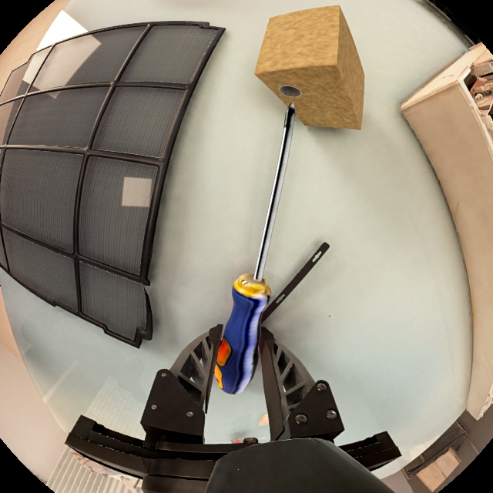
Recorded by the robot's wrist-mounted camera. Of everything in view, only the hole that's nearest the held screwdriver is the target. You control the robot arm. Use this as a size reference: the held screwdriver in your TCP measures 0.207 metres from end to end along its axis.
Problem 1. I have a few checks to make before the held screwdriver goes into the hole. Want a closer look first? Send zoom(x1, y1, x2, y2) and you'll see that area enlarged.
zoom(250, 60, 350, 160)
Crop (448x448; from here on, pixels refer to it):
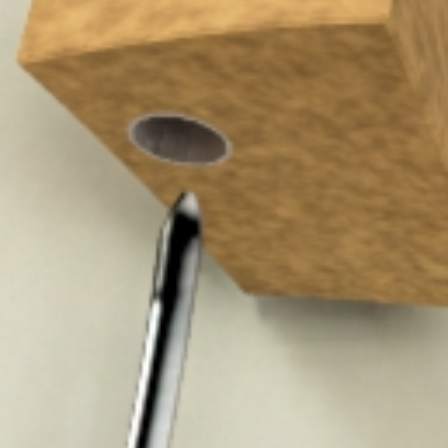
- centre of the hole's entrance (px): [179, 140]
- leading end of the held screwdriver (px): [189, 193]
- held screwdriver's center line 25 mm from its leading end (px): [151, 397]
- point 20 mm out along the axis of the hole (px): [151, 286]
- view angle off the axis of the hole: 59°
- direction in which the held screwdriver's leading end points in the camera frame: [0.17, -0.93, -0.33]
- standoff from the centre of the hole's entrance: 7.2 mm
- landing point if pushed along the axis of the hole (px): [198, 143]
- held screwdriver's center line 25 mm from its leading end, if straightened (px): [150, 390]
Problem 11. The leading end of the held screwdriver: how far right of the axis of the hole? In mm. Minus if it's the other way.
+2.1
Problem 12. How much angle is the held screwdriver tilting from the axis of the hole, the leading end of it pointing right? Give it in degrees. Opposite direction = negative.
-1
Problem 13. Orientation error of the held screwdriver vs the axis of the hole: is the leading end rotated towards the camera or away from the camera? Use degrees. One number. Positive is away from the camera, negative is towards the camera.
-8
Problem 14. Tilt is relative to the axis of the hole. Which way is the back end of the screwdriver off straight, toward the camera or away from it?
Away from the camera, by 8°.
